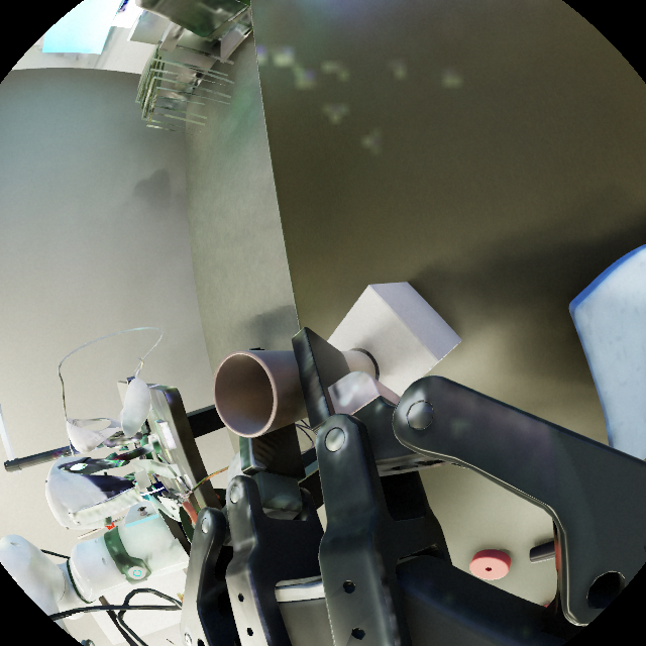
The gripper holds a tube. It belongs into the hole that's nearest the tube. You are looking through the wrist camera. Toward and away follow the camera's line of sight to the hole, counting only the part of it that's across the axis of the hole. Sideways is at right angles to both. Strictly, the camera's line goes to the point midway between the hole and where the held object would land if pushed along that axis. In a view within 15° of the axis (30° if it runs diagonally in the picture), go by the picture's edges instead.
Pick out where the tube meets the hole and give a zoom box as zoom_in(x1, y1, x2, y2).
zoom_in(200, 280, 430, 510)
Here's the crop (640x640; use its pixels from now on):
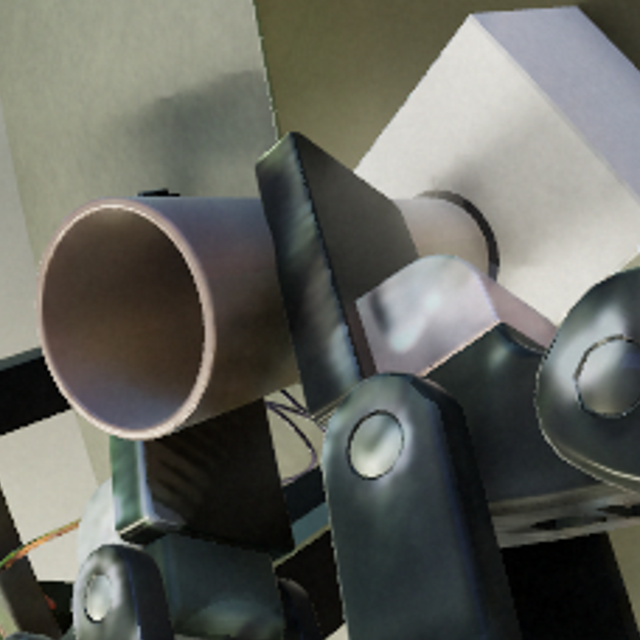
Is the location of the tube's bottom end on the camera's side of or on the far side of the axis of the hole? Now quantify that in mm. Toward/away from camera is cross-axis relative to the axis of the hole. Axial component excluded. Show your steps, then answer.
Leading end at (429,259), hole at (444,251)
Gap along the axis ≈ 4.9 mm
Pushed straight in, it lands at (443,252)
Its miss has a component of 1.2 px away from the camera
Scale that way ≈ 3.83 px/mm
Offset = 1.2 / 3.83 = 0.3 mm
=> far side, 0.3 mm
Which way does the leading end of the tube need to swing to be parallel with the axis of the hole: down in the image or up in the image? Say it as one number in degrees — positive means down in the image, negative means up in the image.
-5
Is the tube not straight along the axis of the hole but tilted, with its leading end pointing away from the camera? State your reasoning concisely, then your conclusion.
If it were straight, the tube would be seen about 40° from end-on
It's seen about 20° from end-on
Its back end leans 40 - 20 = 20° towards the camera, so its leading end points away from the camera
=> yes
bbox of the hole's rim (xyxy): [394, 189, 499, 310]
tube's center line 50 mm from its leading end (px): (307,285)
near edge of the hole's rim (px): (491,227)
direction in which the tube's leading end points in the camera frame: [0.44, 0.09, 0.89]
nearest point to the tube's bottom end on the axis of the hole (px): (430,258)
